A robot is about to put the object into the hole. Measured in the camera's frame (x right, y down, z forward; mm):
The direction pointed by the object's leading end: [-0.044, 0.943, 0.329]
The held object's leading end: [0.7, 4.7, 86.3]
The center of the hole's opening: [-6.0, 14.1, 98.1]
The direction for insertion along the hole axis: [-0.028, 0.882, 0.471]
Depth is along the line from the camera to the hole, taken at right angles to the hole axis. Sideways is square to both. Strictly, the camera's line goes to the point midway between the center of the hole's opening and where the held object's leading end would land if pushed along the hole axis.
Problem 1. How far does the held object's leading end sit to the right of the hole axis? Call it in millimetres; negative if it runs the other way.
+6.2
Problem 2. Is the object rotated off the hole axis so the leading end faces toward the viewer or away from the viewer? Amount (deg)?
Toward, 8.8 degrees
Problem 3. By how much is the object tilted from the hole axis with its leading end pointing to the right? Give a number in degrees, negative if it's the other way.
-1.0
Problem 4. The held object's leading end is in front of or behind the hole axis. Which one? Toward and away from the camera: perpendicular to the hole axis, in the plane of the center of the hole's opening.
In front
